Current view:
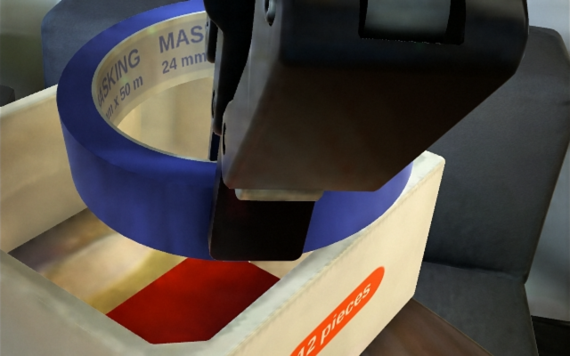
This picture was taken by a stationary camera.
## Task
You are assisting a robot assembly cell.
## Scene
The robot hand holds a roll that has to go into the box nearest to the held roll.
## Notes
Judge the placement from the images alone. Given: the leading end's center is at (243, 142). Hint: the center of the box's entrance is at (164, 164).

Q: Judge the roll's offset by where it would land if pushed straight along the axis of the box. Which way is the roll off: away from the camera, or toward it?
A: toward
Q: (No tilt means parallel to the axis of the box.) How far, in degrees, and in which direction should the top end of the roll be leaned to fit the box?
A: 4° to the right
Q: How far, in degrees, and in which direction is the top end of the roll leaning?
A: 4° to the left
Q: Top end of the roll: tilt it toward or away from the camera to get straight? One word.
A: away
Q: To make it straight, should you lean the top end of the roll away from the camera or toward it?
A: away
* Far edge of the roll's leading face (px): (238, 58)
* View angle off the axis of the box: 58°
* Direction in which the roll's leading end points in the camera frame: [-0.01, 0.78, 0.62]
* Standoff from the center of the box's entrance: 16.0 mm
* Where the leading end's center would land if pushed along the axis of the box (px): (241, 188)
